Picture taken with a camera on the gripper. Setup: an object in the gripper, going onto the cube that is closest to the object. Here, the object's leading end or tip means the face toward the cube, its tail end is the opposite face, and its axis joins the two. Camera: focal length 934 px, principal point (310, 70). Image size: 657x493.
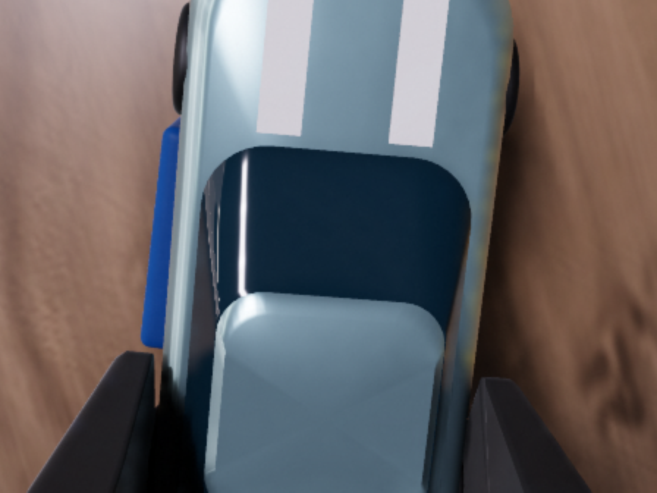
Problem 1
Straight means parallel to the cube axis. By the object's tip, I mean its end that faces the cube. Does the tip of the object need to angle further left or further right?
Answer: Further right

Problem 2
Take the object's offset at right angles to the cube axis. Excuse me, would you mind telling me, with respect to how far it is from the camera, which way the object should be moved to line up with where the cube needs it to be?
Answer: Farther from the camera

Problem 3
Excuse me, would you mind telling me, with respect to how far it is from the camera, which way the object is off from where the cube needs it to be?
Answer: Too near the camera

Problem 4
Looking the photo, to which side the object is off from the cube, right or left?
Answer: Right

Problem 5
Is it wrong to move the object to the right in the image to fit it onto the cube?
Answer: Yes
